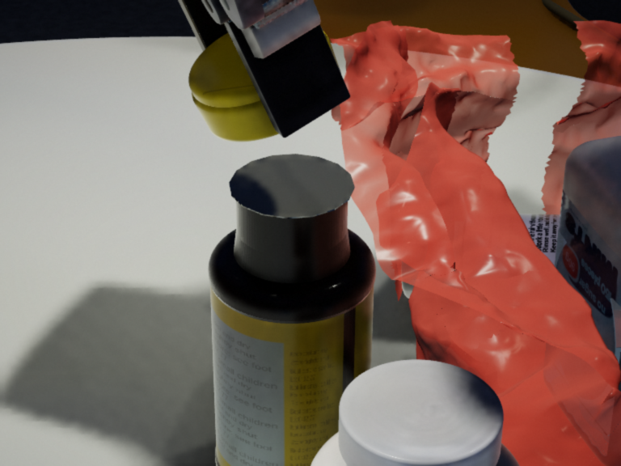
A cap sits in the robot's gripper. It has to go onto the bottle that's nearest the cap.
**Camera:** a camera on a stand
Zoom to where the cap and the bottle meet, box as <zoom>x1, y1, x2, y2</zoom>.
<zoom>170, 0, 430, 260</zoom>
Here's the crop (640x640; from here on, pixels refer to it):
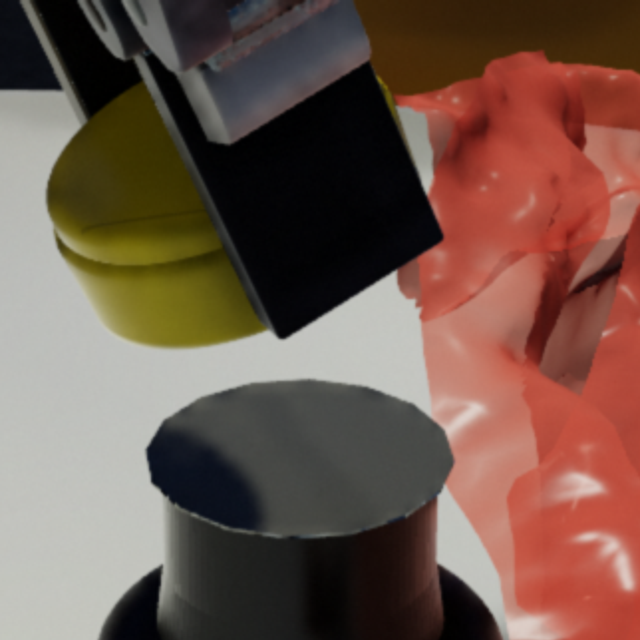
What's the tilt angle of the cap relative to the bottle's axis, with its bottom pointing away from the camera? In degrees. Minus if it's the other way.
+3
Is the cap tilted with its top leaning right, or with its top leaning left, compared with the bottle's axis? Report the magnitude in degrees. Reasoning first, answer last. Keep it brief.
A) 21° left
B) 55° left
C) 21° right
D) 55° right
Bottom at (255, 240)
10 mm back along its center line: (222, 167)
If it were straight, that would be at (255, 159)
The difference has a component of 32.5 px left
At about 9.04 px/mm, that's 32.5 / 9.04 = 3.6 mm
Its top leans asin(3.6 / 10) = 21° that way, so its bottom points right
Answer: A
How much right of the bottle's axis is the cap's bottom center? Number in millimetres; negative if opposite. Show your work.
Bottom at (255, 240), bottle at (299, 454)
Gap along the axis ≈ 28.8 mm
Pushed straight on, it lands at (258, 463)
Its miss has a component of 41.8 px left
Scale that way ≈ 8.58 px/mm
Offset = 41.8 / 8.58 = 4.9 mm
Answer: -4.9
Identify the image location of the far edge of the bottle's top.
(298, 378)
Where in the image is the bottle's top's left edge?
(145, 455)
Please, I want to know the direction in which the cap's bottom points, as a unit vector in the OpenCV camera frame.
[0.35, 0.76, 0.55]
